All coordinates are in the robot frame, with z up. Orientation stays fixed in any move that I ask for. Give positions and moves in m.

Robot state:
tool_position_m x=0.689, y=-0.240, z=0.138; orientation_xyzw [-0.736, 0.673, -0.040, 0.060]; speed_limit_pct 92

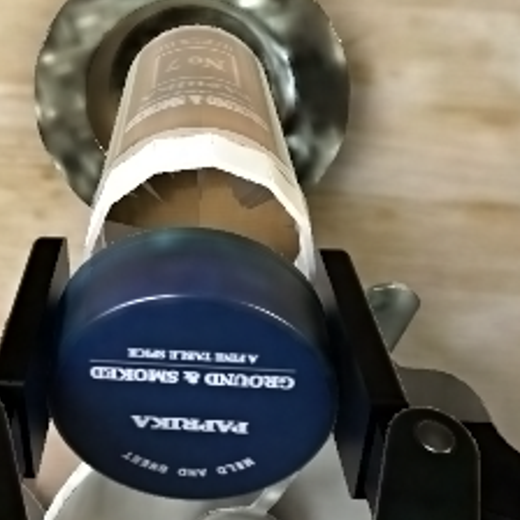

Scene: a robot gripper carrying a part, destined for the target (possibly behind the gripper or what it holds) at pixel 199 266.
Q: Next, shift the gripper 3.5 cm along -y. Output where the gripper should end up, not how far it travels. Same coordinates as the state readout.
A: x=0.689, y=-0.275, z=0.138

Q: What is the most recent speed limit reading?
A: 92%

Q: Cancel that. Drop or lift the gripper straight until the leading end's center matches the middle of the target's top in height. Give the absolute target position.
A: x=0.689, y=-0.240, z=0.132
